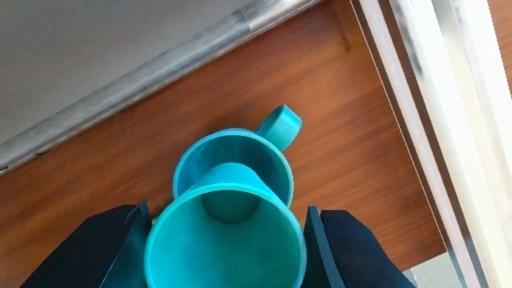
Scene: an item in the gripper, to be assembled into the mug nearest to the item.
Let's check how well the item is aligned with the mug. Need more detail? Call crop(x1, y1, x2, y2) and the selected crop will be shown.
crop(100, 18, 370, 288)
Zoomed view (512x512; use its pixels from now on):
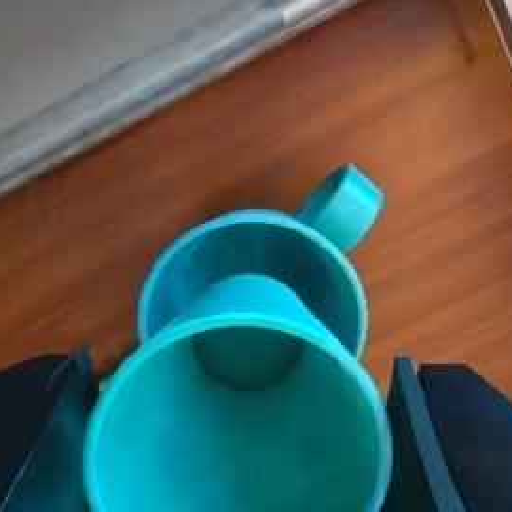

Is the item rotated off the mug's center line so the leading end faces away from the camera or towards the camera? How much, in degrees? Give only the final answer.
6.8° away

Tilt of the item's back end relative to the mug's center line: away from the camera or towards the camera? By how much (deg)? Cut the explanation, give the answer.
6.8° towards
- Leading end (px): (248, 333)
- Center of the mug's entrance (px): (253, 327)
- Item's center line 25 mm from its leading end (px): (246, 376)
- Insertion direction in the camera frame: [-0.06, -0.25, 0.97]
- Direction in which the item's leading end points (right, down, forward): [-0.08, -0.14, 0.99]
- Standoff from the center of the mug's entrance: 0.0046 m
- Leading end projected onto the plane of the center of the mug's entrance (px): (249, 325)
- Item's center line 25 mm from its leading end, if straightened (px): (243, 390)
